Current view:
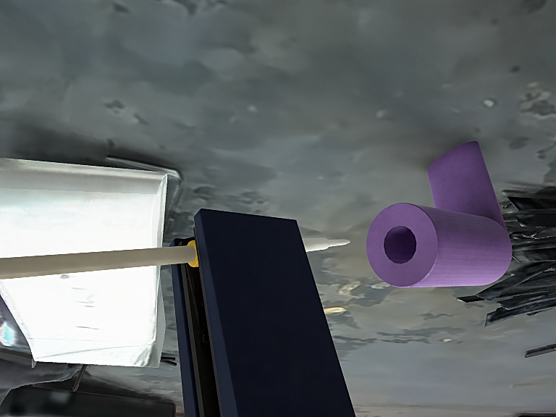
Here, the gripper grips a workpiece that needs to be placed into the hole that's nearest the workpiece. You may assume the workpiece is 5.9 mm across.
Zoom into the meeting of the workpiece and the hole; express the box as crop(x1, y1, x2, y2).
crop(280, 160, 440, 320)
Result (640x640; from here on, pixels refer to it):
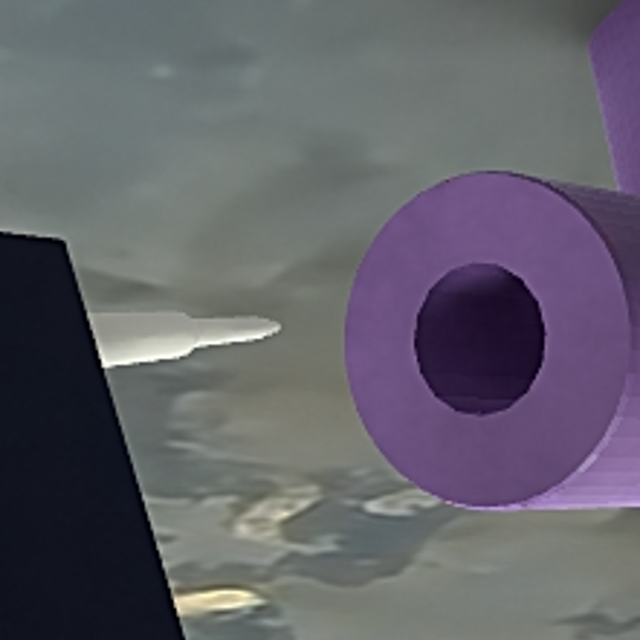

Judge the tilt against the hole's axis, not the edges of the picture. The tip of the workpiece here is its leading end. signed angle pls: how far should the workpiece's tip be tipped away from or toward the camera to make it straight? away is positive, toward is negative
+2.7°

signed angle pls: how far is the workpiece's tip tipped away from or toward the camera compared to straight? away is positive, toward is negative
-2.7°

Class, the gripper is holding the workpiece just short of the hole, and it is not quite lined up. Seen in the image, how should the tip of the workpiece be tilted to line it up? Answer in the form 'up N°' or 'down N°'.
down 6.0°

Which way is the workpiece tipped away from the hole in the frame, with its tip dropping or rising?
rising

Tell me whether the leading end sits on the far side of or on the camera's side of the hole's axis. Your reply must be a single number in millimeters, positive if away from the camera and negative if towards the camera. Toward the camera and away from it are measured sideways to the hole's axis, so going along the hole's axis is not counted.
+4.9

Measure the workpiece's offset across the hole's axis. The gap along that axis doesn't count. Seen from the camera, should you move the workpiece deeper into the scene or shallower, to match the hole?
Shallower
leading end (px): (277, 326)
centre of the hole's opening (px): (477, 338)
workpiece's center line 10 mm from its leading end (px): (179, 333)
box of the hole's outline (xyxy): [414, 263, 544, 414]
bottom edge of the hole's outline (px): (473, 416)
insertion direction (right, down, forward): [0.74, 0.09, 0.66]
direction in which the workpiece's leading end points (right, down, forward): [0.78, -0.01, 0.63]
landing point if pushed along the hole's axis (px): (425, 337)
